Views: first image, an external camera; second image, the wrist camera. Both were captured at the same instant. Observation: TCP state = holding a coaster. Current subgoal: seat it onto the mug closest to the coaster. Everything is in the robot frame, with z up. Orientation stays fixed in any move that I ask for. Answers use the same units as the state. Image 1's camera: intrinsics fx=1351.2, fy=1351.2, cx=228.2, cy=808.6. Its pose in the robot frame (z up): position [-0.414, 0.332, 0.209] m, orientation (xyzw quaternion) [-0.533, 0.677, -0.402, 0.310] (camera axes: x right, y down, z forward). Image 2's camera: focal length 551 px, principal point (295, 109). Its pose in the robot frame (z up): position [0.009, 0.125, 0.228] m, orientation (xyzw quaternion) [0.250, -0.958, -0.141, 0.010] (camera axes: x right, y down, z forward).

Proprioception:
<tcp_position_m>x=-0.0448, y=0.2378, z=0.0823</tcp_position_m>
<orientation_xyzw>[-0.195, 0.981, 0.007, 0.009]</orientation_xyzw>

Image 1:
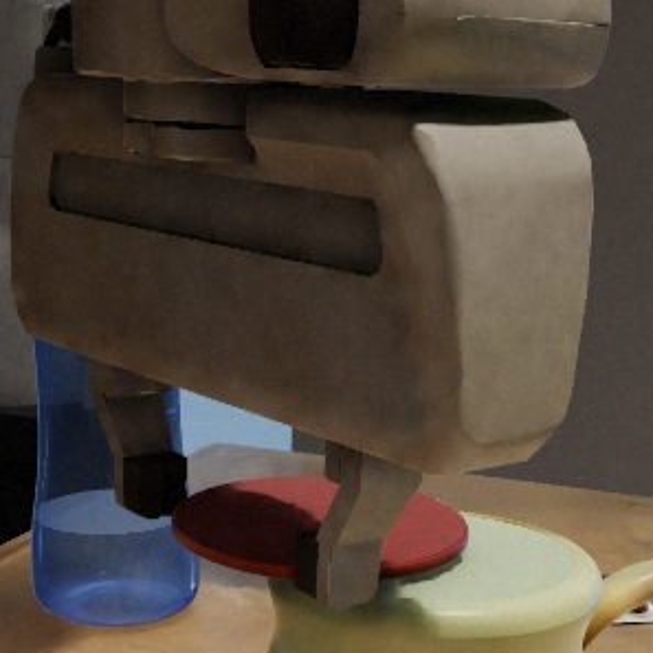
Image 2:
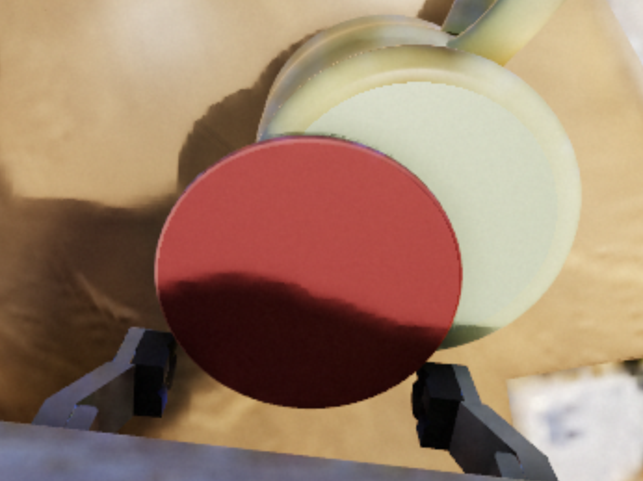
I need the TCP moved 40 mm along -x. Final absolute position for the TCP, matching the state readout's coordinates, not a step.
x=-0.0848, y=0.2378, z=0.0823
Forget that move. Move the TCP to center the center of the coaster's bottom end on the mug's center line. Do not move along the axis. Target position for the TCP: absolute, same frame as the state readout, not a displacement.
x=-0.0626, y=0.2074, z=0.0823
